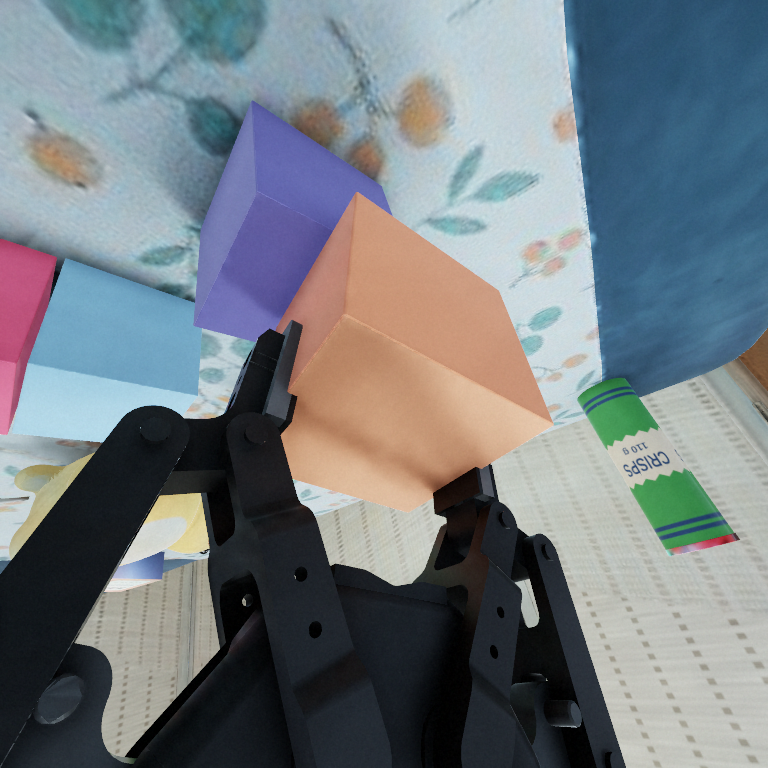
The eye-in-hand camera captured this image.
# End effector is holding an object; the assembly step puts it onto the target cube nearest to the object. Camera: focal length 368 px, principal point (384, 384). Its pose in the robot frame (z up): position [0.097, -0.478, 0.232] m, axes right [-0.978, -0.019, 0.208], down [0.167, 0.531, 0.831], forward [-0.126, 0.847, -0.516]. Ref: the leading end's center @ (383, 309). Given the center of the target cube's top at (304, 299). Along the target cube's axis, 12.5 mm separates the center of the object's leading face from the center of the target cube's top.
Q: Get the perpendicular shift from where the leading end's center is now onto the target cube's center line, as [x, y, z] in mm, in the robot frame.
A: [33.2, -0.1, 0.0]

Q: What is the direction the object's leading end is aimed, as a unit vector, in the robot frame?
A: [-0.19, 0.19, -0.96]

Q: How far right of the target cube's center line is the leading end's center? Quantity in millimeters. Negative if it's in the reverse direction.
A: +33.1

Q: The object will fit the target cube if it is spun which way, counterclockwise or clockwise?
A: clockwise

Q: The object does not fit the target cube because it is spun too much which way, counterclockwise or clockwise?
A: counterclockwise

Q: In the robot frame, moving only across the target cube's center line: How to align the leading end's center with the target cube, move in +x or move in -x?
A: +x

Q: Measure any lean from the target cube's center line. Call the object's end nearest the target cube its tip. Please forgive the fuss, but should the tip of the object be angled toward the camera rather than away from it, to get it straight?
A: Yes

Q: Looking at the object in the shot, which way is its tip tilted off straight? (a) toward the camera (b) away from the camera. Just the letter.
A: b

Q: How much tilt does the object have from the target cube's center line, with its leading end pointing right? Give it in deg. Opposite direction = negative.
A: +10

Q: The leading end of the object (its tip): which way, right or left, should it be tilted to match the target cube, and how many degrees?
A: Left, 10°

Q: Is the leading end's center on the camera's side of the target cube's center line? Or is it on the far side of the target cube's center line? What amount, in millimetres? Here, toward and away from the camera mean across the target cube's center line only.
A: Far side, 2.5 mm

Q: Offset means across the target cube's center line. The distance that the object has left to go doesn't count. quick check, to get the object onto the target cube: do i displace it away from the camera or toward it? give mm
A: toward the camera, 2.5 mm

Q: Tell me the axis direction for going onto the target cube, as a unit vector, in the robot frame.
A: [0.00, 0.00, -1.00]

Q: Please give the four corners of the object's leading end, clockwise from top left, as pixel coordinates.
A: (356, 190), (499, 290), (400, 385), (276, 327)

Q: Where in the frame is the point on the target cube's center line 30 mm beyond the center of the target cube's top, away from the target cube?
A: (311, 353)

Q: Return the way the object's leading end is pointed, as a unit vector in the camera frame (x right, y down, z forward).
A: [-0.01, -0.73, 0.69]

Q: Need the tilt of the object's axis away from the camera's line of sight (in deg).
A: 35 degrees

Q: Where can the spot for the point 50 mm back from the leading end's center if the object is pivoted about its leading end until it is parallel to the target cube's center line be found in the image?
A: (411, 409)

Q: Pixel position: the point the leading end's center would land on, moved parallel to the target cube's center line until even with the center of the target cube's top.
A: (377, 289)
